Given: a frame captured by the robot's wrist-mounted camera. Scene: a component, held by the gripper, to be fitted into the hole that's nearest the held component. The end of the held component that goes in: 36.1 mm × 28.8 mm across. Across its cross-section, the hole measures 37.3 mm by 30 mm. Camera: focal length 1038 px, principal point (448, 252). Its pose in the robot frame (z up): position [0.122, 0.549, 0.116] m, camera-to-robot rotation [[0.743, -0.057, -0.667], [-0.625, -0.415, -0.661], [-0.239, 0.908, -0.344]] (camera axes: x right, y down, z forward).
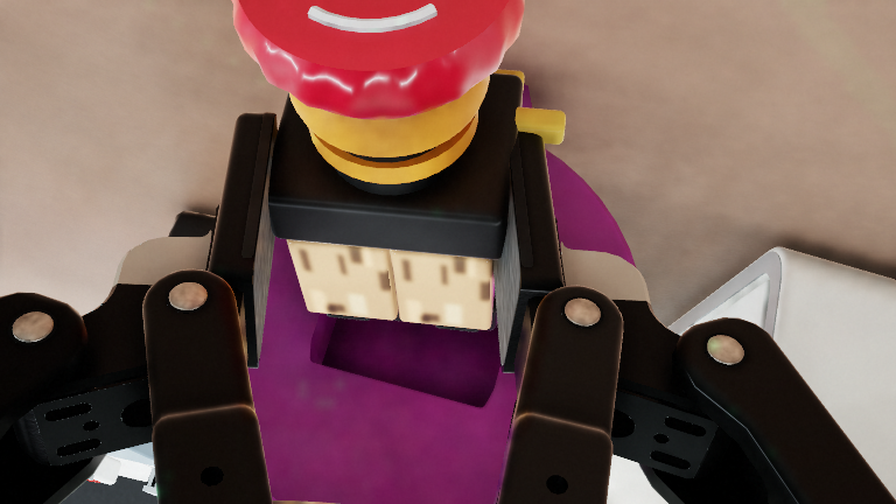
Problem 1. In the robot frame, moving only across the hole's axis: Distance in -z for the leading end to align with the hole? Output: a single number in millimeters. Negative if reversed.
-6
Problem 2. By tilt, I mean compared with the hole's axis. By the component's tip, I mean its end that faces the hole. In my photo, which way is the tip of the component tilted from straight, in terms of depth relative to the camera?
Toward the camera
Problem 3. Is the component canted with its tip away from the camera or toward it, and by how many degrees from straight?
Tip toward the camera, 10°
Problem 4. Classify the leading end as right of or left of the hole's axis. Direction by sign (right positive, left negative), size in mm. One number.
0
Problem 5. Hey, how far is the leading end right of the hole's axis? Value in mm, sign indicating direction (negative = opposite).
0
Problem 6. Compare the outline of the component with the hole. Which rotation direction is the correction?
Clockwise
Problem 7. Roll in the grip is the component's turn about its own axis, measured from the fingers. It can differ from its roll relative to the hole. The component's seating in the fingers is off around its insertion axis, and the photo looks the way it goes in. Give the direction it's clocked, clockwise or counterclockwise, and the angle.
clockwise, 8°
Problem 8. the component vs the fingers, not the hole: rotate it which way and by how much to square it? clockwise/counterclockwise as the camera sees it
counterclockwise, 8°
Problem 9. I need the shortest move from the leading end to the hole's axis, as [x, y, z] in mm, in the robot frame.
[2.1, -1.7, 6.4]
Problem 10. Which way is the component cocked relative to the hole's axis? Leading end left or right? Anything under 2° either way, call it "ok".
ok
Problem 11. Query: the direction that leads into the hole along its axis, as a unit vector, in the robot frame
[-0.64, -0.77, 0.00]
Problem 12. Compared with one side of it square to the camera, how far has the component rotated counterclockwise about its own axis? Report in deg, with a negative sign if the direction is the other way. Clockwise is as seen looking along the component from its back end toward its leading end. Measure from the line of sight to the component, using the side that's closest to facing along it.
-14
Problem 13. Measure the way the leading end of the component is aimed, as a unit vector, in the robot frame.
[-0.58, -0.80, 0.17]
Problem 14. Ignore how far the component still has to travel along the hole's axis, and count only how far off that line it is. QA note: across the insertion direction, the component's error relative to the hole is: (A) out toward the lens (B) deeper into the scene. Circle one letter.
B
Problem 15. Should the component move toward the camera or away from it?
toward
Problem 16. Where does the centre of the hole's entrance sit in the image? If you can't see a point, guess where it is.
(416, 313)
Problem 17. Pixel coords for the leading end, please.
(411, 274)
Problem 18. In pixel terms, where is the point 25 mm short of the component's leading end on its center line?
(403, 204)
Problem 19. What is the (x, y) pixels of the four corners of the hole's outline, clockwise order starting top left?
(350, 223), (526, 268), (488, 410), (304, 360)
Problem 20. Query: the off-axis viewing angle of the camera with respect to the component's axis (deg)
30
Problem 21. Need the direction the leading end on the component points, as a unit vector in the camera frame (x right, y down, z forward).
[0.02, 0.52, 0.86]
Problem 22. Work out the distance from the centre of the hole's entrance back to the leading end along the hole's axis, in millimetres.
4
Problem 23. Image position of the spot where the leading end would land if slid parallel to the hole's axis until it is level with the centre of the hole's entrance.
(411, 281)
